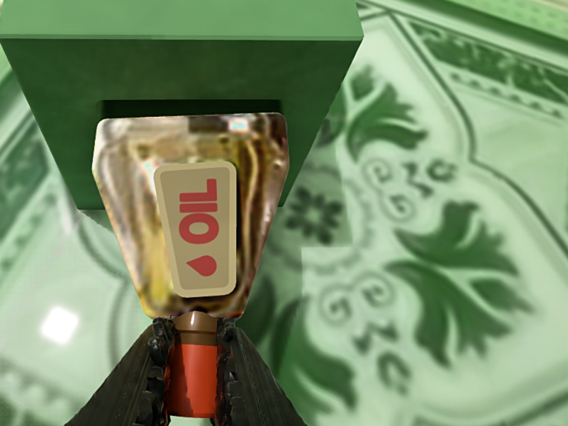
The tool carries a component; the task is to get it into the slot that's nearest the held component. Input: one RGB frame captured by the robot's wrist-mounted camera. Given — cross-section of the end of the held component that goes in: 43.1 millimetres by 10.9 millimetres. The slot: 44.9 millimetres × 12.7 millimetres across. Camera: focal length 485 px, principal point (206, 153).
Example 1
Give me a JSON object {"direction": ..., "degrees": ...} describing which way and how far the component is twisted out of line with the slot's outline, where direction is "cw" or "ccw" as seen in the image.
{"direction": "ccw", "degrees": 3}
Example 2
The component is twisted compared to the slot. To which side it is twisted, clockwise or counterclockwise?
Counterclockwise
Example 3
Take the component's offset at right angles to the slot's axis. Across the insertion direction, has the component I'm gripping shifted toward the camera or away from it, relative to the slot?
It has shifted toward the camera.
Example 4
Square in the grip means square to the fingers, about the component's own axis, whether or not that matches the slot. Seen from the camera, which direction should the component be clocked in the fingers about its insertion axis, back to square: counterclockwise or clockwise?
clockwise
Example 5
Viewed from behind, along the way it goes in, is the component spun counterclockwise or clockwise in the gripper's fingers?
counterclockwise
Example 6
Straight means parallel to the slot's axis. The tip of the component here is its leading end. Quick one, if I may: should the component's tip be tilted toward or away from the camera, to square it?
Away
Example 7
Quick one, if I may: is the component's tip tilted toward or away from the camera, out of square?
Toward
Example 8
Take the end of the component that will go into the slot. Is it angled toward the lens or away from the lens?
Toward the lens
